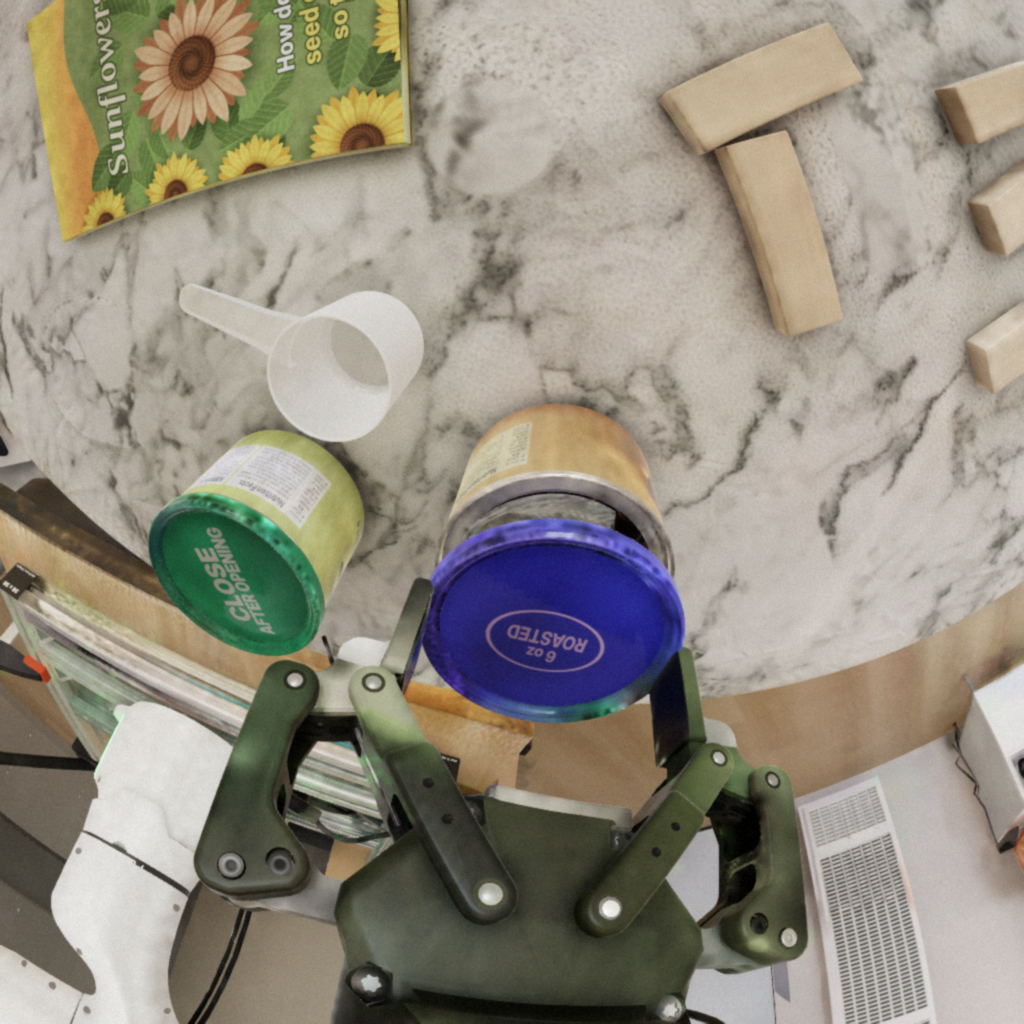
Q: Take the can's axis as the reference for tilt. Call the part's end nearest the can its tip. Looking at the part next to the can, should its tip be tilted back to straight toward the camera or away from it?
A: Its tip should be tilted back toward the camera.

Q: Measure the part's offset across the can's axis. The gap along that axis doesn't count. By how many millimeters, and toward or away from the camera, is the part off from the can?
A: 4.3 mm away from the camera.

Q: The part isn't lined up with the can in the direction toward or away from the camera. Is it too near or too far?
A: Too far

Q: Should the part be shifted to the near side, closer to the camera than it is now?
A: Yes
